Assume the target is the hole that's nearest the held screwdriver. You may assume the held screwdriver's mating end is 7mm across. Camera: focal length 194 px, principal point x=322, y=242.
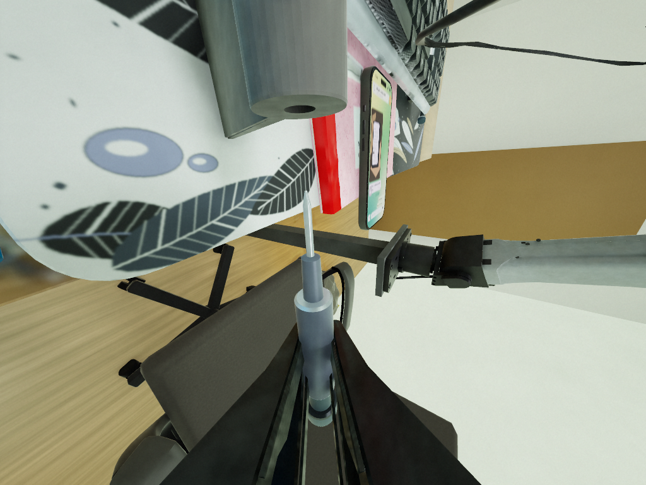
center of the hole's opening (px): x=299, y=109
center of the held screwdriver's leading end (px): x=305, y=190
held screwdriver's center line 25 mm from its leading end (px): x=311, y=269
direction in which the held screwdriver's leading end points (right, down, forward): [-0.04, -0.91, -0.41]
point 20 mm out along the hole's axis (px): x=307, y=193
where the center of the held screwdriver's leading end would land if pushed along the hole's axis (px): x=298, y=107
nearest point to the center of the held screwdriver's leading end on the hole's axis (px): x=306, y=189
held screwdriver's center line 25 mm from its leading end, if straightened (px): x=312, y=270

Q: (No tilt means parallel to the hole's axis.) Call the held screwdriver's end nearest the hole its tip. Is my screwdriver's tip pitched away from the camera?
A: No.

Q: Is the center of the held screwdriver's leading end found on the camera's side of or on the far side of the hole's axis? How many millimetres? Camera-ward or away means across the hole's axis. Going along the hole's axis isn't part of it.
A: 1.7 mm to the camera's side

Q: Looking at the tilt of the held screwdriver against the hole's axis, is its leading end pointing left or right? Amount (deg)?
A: 0.9° right
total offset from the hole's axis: 1.7 mm
